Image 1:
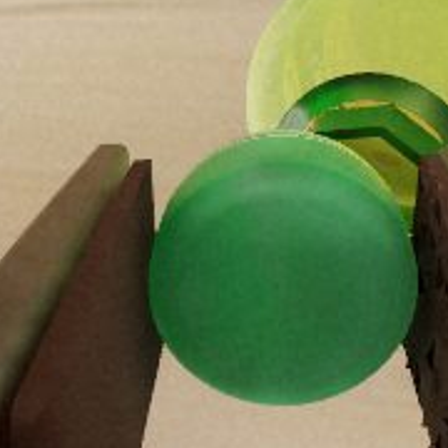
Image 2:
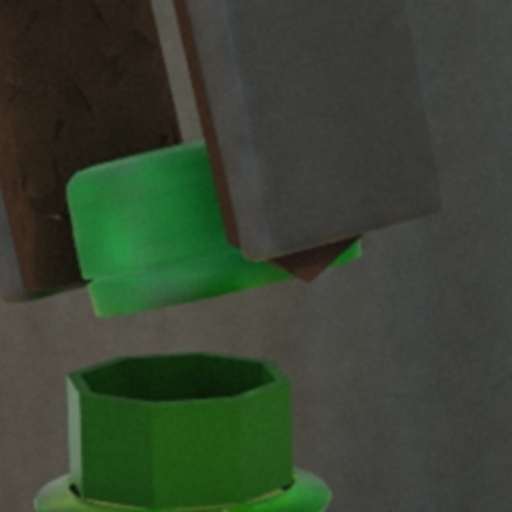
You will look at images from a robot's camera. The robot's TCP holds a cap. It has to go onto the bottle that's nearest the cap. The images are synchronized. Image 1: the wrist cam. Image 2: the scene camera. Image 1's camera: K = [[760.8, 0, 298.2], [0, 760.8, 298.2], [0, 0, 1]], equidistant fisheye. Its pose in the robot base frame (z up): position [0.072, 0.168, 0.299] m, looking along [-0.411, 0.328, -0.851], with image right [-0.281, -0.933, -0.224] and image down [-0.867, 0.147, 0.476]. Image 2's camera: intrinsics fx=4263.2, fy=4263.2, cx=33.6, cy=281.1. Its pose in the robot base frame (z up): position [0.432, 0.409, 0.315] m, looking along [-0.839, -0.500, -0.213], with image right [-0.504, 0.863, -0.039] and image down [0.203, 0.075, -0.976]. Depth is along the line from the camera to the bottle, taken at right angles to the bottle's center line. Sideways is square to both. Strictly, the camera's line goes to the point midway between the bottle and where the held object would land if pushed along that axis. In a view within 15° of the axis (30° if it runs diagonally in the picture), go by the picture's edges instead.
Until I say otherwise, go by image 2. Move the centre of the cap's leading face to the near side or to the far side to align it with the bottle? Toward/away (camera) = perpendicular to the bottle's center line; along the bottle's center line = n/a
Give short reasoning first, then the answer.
Image 2: leading end at (228, 284), bottle at (177, 377)
Image 1: leading end at (282, 243), bottle at (358, 211)
Let g be the gap along the axis, d the offset away from image 2's camera, and s the offset to the right in image 2
s ≈ 5.8 mm
In image 2 it looks 9.7 mm out along the axis: 0.97 g + 0.24 d = 9.7
In image 1 it looks -7.2 mm across the axis (right is positive): 0.9 d - 0.44 s = -7.2
Solving: g = 11.3 mm, d = -5.2 mm
So: far side

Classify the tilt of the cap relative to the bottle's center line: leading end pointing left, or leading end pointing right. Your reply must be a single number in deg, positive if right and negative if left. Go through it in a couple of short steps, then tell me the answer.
Leading end at (228, 284)
10 mm back along its center line: (207, 193)
If it were straight, that would be at (226, 192)
The difference has a component of 18.3 px left
At about 9.42 px/mm, that's 18.3 / 9.42 = 1.9 mm
Its tail end leans asin(1.9 / 10) = 11° that way, so its leading end points right
So: +11

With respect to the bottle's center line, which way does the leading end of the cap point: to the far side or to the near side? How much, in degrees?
9 degrees to the near side

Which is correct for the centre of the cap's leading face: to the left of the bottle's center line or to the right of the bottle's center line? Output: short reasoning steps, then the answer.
Leading end at (228, 284), bottle at (177, 377)
Gap along the axis ≈ 11.2 mm
Pushed straight on, it lands at (231, 386)
Its miss has a component of 53.7 px right
Scale that way ≈ 9.29 px/mm
Offset = 53.7 / 9.29 = 5.8 mm
So: right
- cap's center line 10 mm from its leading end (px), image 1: (282, 278)
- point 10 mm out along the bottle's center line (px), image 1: (346, 241)
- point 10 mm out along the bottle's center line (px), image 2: (174, 287)
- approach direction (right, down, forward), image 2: [0.04, 0.98, 0.21]
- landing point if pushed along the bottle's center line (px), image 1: (302, 209)
